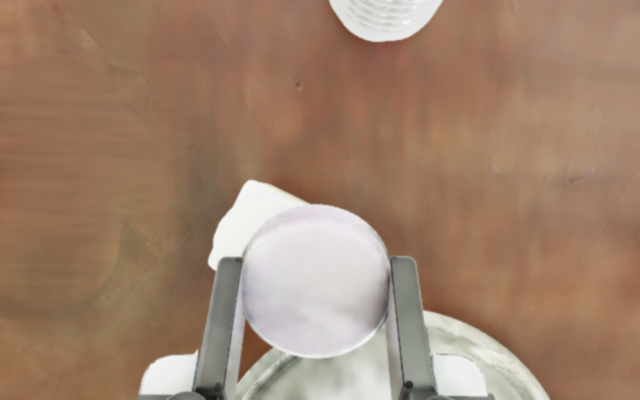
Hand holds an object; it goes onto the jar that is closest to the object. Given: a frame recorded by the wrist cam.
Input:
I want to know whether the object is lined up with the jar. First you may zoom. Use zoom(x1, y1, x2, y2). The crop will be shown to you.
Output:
zoom(110, 30, 480, 400)
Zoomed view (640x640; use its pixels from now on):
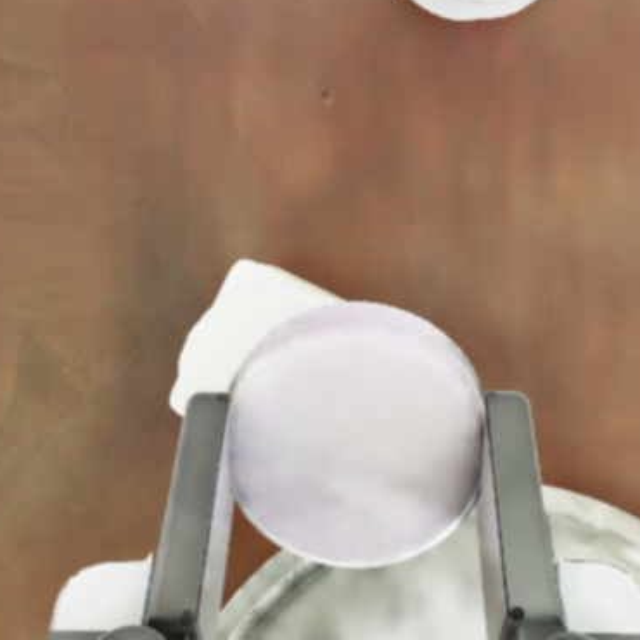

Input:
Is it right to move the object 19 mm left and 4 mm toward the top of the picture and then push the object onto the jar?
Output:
No. Tilt the object's back end 16° toward the top of the picture, pivoting on its leading end. Then make that move, and guide it straight on.
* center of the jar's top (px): (266, 377)
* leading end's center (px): (355, 425)
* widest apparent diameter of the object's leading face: 263 px
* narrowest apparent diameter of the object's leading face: 239 px
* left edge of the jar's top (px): (176, 377)
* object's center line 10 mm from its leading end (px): (356, 452)
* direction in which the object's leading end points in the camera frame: [-0.02, -0.27, 0.96]
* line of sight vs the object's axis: 25°
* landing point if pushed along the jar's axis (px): (354, 395)
